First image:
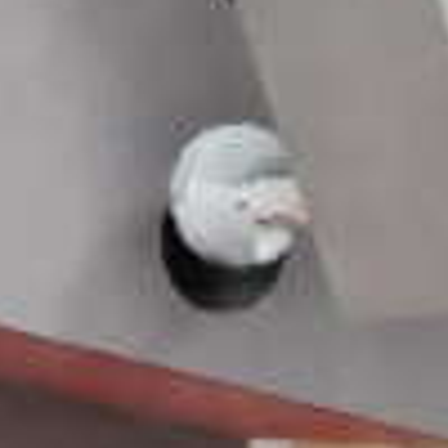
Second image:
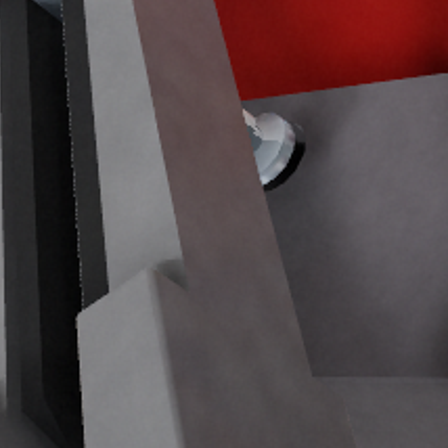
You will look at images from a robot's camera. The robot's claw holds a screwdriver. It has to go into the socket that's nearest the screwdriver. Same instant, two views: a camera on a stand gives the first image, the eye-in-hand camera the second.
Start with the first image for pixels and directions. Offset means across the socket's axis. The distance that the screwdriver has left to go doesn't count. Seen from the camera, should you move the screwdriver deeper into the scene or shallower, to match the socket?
Deeper
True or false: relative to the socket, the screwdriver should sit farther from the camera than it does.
True
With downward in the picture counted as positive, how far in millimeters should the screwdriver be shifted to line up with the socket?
+2.2 mm
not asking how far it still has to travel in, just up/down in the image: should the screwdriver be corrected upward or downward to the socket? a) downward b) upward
a
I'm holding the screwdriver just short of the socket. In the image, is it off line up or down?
up
